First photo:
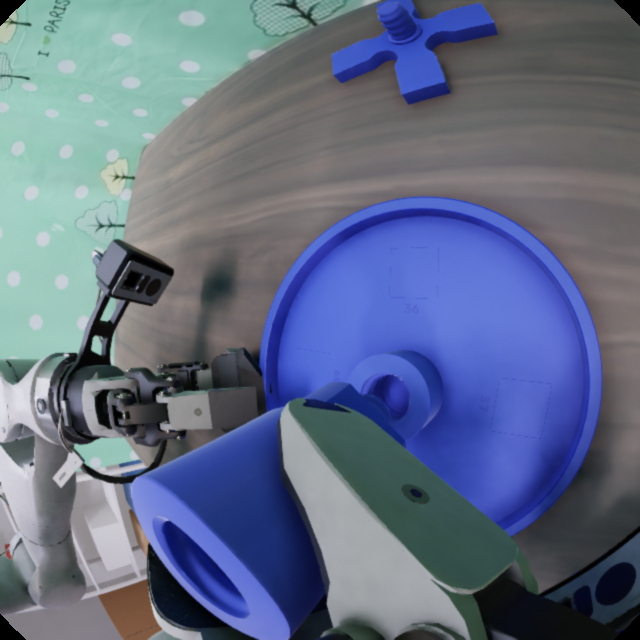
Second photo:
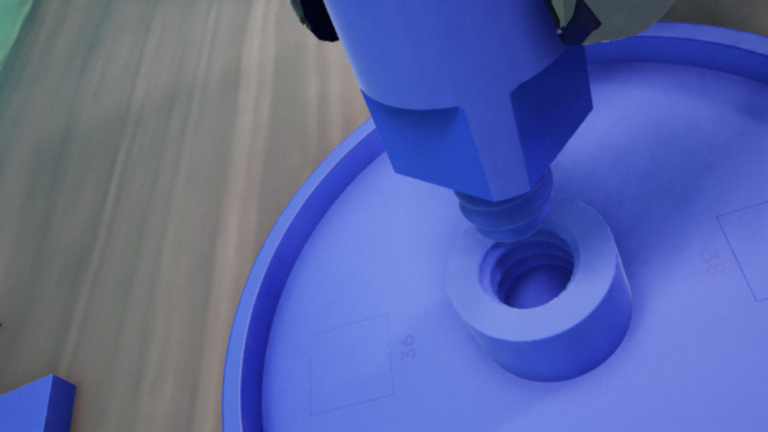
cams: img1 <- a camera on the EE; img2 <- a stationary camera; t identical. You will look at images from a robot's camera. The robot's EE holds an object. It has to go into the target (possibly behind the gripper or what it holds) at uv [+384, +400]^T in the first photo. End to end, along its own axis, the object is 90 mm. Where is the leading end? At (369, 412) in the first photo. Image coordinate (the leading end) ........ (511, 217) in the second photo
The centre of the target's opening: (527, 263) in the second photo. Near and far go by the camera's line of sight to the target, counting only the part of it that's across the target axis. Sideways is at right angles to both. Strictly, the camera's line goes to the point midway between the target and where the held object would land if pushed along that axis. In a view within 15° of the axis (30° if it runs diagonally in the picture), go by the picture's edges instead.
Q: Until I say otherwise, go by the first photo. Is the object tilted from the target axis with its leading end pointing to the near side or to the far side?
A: Far side
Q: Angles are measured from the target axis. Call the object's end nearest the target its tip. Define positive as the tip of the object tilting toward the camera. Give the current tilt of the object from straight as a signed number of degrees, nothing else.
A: -2
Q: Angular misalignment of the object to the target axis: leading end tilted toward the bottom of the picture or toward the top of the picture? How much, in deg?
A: 10 degrees up
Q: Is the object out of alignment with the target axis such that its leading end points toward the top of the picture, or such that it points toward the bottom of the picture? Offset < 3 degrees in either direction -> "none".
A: Up
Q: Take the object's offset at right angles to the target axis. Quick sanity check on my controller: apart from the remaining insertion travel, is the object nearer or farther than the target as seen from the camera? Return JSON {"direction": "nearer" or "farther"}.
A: {"direction": "nearer"}
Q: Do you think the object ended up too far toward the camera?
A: Yes
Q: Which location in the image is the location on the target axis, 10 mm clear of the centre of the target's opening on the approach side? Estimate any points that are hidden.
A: (374, 405)
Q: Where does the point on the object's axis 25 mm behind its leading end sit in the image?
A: (344, 439)
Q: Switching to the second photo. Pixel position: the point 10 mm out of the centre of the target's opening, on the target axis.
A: (516, 242)
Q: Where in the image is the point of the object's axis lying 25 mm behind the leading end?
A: (488, 136)
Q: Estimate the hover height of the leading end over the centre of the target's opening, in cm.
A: 1.77
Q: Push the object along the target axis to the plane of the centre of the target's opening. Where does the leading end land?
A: (530, 256)
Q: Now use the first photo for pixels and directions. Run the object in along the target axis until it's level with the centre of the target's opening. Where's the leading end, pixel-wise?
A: (387, 403)
